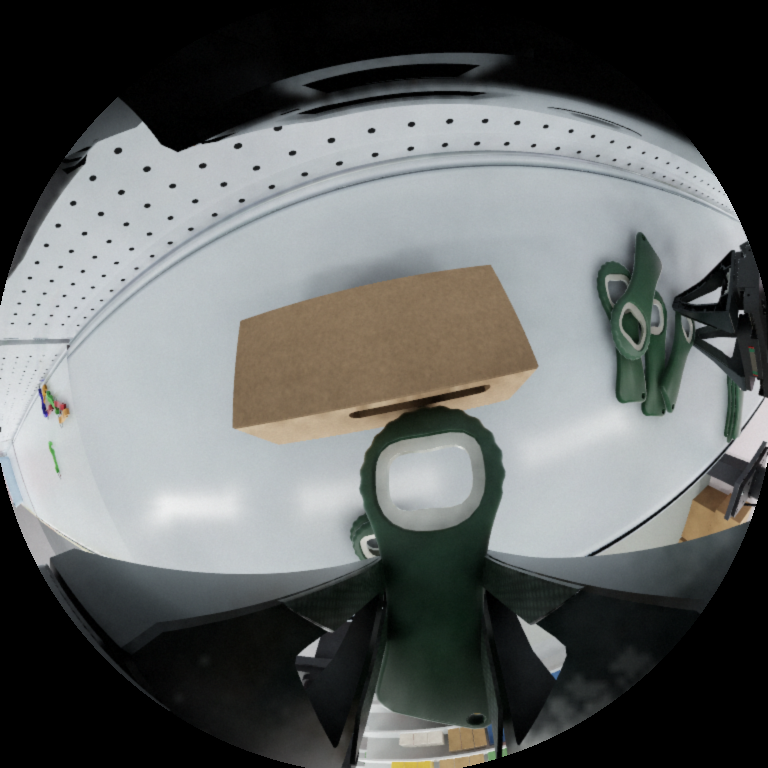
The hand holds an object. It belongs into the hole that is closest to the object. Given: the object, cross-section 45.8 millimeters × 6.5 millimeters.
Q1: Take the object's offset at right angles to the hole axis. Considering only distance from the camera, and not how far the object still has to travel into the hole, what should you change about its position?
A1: Move it closer to the camera
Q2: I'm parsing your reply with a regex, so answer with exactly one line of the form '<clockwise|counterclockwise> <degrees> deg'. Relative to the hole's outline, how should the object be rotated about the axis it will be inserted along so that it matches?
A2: clockwise 15 deg
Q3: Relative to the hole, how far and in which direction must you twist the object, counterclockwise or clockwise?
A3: Twist it 15° clockwise.
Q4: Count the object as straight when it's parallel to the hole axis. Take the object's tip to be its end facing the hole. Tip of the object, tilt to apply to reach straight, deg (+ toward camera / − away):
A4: 12°
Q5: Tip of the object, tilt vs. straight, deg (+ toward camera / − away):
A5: -12°
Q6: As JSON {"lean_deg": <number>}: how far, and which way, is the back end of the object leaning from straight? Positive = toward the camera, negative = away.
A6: {"lean_deg": 12}
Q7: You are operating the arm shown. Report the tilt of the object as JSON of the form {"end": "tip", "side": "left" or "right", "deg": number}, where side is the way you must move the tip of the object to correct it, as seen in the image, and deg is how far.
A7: {"end": "tip", "side": "left", "deg": 5}
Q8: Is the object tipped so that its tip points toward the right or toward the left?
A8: Its tip points toward the right.
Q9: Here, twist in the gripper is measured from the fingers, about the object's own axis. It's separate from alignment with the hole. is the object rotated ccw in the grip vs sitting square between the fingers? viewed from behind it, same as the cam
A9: yes
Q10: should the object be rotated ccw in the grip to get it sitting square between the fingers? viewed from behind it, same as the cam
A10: no
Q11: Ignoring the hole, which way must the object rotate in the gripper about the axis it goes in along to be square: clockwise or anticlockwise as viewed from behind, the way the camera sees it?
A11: clockwise
